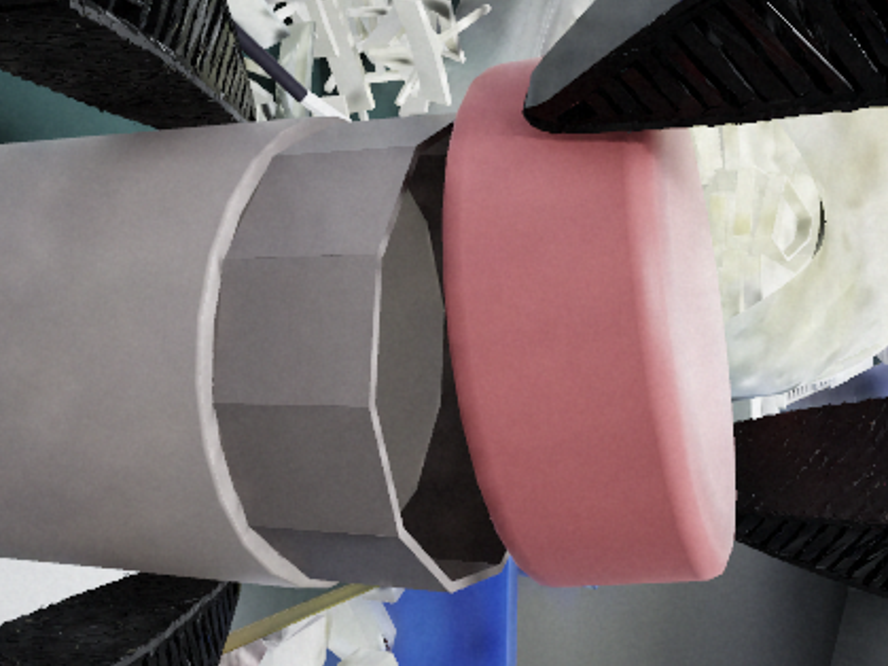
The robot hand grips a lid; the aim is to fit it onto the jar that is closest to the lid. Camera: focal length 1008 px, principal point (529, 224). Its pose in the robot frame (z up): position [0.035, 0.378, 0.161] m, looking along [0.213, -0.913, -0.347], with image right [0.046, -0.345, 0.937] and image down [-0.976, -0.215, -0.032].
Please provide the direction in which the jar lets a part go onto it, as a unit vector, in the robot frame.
[0.00, 0.00, -1.00]
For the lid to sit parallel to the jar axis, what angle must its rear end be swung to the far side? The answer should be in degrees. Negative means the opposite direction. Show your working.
Leading end at (531, 319)
20 mm back along its center line: (657, 305)
If it were straight, that would be at (656, 319)
The difference has a component of 2.6 px to the far side
At about 1.53 px/mm, that's 2.6 / 1.53 = 1.7 mm
Its rear end leans asin(1.7 / 20) = 5° that way, so its leading end points to the near side
Answer: -5
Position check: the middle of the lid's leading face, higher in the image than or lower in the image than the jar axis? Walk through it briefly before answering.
Leading end at (531, 319), jar at (485, 345)
Gap along the axis ≈ 6.5 mm
Pushed straight on, it lands at (493, 319)
Its miss has a component of 26.4 px toward the top of the picture
Scale that way ≈ 6.38 px/mm
Offset = 26.4 / 6.38 = 4.1 mm
Answer: higher
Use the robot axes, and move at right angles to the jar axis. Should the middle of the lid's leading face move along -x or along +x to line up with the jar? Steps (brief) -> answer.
Move toward the bottom of the picture ≈ 4.1 mm, along [-0.99, -0.11, 0.00]
Move to the far side ≈ -3.0 mm, along [0.11, -0.99, 0.00]
x: 4.1 × -0.99 + -3.0 × 0.11 = -4.4 mm
Answer: -x
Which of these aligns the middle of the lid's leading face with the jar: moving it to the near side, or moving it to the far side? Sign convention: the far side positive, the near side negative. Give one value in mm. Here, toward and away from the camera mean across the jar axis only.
-3.0
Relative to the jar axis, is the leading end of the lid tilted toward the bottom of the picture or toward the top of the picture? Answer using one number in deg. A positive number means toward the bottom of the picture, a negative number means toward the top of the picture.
+6
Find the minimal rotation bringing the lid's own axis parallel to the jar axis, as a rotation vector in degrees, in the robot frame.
[-4, -7, 0]
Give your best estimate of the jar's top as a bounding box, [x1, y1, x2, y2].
[371, 115, 559, 586]
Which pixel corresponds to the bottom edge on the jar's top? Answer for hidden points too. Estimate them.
(482, 585)
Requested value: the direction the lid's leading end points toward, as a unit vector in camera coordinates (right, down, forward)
[-0.96, 0.14, 0.25]
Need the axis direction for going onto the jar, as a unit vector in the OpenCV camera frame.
[-0.94, 0.03, 0.35]
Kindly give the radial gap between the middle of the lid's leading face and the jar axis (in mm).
5.1
